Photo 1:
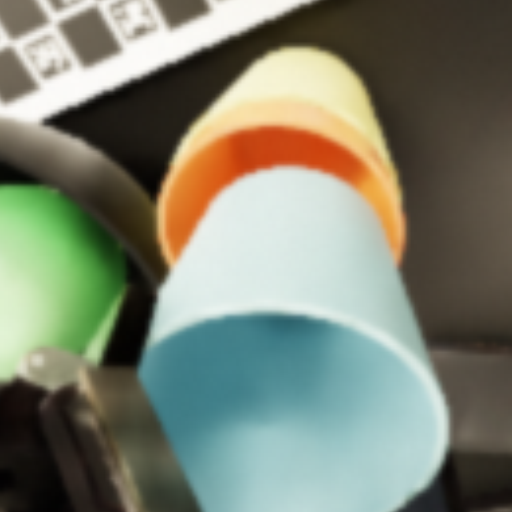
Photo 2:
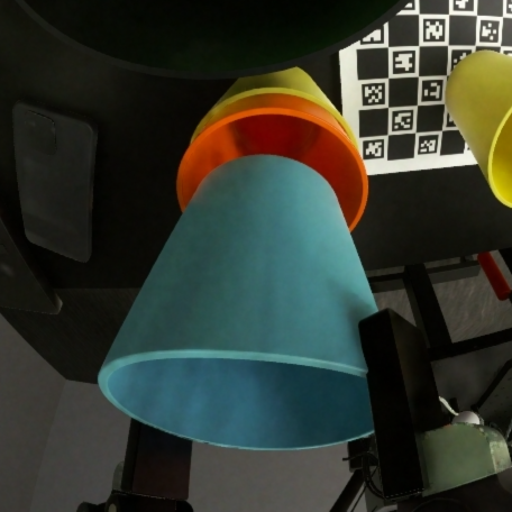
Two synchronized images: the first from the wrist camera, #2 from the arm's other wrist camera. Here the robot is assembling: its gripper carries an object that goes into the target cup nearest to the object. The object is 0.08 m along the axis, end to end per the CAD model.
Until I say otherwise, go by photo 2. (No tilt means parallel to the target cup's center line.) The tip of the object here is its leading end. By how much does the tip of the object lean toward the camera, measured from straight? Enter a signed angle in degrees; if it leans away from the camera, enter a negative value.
2°

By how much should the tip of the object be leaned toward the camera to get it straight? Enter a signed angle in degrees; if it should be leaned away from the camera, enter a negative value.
-2°

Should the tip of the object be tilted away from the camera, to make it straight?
Yes

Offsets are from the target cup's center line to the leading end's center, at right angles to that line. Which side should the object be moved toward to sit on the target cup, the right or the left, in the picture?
right

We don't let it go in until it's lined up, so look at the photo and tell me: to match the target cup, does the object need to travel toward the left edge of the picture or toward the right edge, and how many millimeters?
Toward the right edge, 2.3 mm

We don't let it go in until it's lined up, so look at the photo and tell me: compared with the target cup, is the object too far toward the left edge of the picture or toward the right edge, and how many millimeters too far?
Toward the left edge, 2.3 mm

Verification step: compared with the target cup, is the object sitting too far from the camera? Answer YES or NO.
YES

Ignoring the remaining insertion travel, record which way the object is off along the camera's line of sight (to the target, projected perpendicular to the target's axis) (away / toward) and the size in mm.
Away, 3.9 mm
